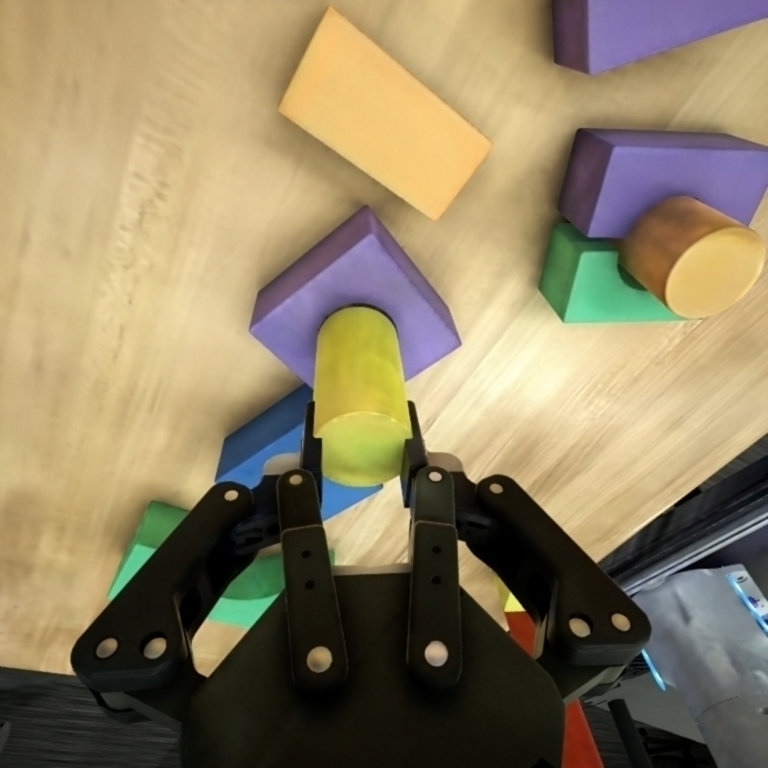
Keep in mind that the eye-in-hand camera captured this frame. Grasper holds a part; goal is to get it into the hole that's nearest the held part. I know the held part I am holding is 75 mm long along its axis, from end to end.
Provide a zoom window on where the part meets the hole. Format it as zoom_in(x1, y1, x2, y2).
zoom_in(240, 220, 500, 480)
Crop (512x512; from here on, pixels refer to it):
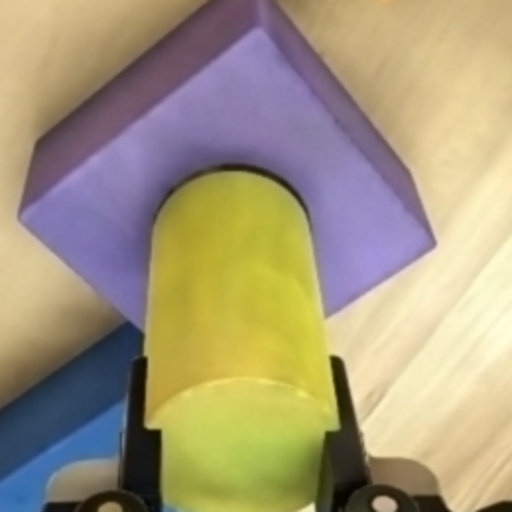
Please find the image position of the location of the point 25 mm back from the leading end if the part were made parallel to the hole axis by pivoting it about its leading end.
[235, 299]
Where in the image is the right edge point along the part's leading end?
[309, 234]
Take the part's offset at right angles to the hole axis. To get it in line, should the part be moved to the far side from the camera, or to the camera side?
To the far side from the camera, 1.8 mm.
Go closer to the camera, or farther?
Farther.
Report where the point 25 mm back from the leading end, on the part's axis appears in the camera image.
[234, 299]
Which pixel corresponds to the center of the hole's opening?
[232, 233]
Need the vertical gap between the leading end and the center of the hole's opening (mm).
5.0
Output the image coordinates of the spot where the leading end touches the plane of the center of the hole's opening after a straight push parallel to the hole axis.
[230, 227]
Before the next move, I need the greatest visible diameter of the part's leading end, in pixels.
157
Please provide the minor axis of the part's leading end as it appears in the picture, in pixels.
131
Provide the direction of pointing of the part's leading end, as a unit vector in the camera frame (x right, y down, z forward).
[-0.07, -0.61, 0.79]
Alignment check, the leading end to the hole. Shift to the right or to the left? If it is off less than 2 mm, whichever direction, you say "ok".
ok
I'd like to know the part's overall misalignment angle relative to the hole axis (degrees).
1
